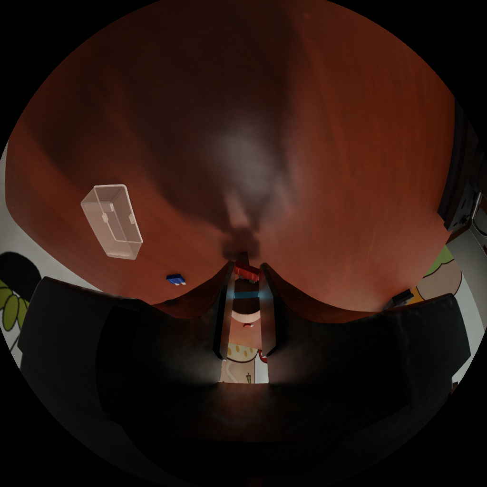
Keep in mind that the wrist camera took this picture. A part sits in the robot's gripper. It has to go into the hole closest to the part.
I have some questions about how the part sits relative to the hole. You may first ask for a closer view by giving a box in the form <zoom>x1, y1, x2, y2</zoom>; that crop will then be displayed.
<zoom>200, 230, 300, 330</zoom>
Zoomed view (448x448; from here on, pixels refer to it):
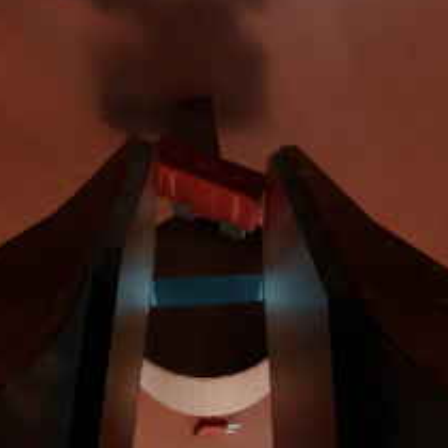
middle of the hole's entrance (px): (206,290)
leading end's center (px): (207,225)
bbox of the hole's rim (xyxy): [151, 274, 263, 306]
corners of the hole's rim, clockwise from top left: (151,280), (260,274), (263,300), (151,306)
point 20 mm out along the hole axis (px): (204,235)
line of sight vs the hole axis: 25°
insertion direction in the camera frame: [0.03, 0.66, 0.75]
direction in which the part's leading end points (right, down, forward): [0.01, 0.66, 0.75]
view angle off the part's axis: 29°
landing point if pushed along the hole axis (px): (207,226)
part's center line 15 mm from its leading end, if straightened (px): (206,180)

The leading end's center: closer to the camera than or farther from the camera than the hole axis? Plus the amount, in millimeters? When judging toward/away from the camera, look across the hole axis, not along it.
farther, 13 mm

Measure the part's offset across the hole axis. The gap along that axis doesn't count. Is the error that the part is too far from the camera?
Yes

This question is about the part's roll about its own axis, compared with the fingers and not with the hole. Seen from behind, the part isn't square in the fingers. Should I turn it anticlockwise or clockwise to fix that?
anticlockwise

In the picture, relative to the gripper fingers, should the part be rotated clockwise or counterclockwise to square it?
It should be rotated counterclockwise.

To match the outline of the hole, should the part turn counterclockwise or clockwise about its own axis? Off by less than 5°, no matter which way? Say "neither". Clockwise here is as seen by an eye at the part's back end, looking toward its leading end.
counterclockwise
